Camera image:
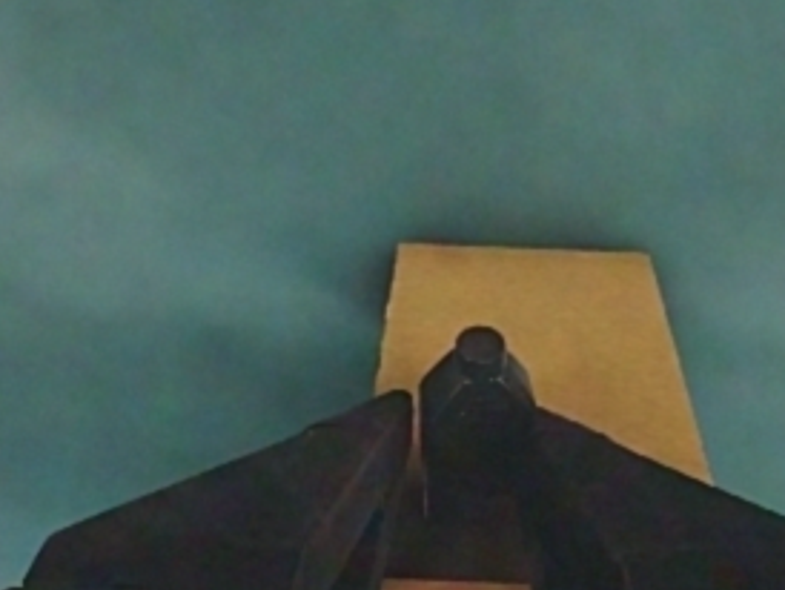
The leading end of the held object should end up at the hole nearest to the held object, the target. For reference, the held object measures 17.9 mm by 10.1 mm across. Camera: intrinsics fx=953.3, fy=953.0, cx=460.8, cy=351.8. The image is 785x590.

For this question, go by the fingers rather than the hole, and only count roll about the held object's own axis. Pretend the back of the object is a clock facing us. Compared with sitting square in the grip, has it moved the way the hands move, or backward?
It has moved backward, 10°.

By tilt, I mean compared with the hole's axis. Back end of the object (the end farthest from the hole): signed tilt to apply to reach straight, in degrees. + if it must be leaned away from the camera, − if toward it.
13°

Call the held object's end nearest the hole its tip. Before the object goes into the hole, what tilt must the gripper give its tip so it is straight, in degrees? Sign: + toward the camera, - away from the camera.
+13°

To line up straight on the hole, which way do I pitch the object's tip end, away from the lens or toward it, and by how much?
Toward the lens, 13°

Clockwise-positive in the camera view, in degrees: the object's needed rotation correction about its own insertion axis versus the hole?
11°

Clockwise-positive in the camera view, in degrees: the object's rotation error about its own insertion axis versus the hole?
-11°

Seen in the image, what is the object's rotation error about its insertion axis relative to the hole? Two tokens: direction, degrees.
anticlockwise 11

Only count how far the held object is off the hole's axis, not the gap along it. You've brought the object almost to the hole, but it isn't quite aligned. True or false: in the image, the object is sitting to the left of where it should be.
True

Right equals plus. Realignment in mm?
3.2 mm
